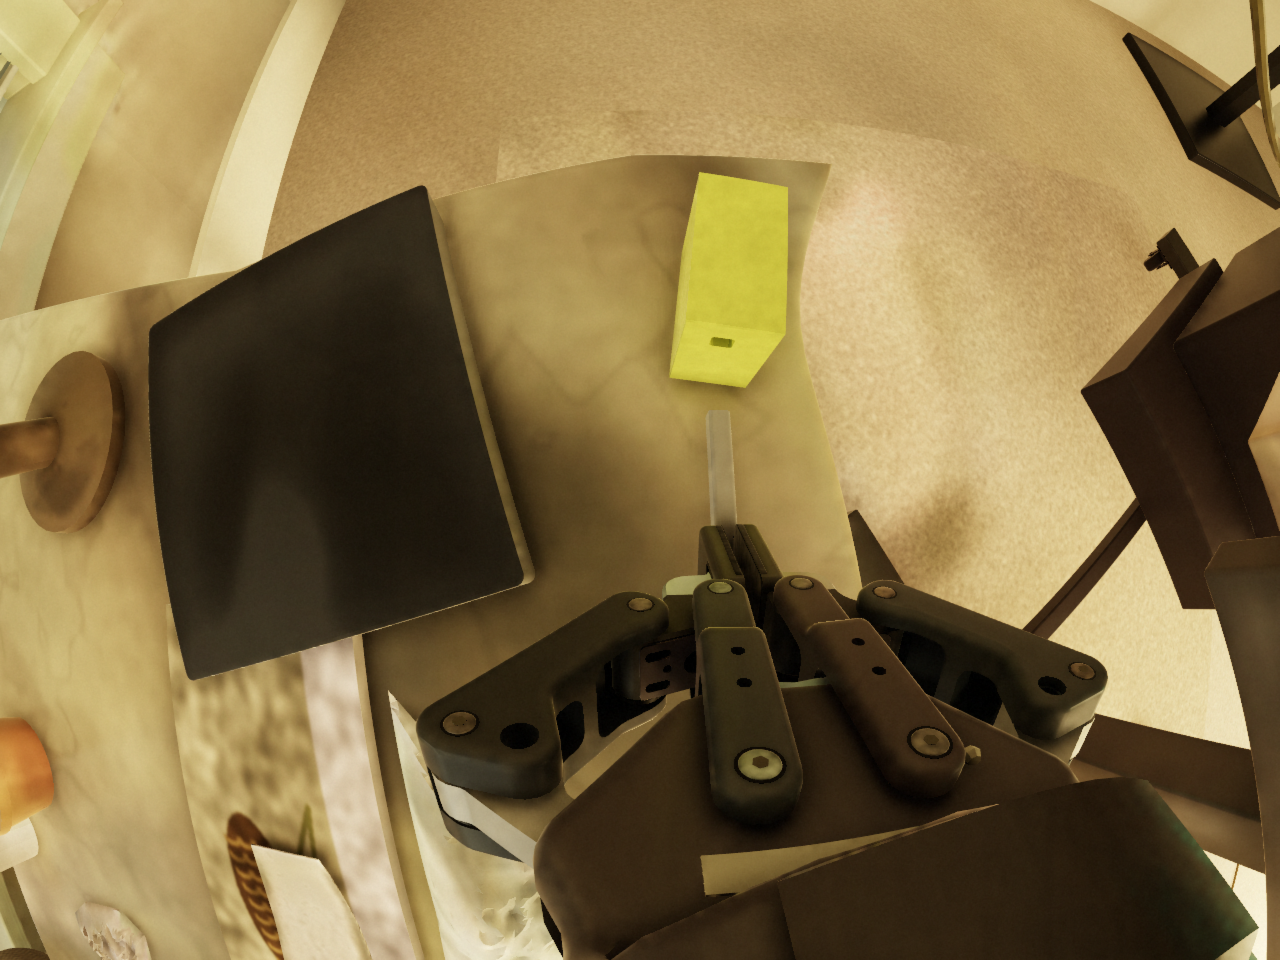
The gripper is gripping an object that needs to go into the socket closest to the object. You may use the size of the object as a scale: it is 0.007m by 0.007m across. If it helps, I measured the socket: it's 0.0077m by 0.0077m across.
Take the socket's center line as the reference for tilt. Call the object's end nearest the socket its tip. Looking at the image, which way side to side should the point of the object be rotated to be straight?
Right
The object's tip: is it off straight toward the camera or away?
Away, by 9°.
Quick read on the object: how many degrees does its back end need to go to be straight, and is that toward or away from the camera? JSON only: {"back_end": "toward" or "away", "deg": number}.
{"back_end": "away", "deg": 9}
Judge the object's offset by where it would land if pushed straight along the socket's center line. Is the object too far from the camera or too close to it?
Too far from the camera, by 4.5 mm.
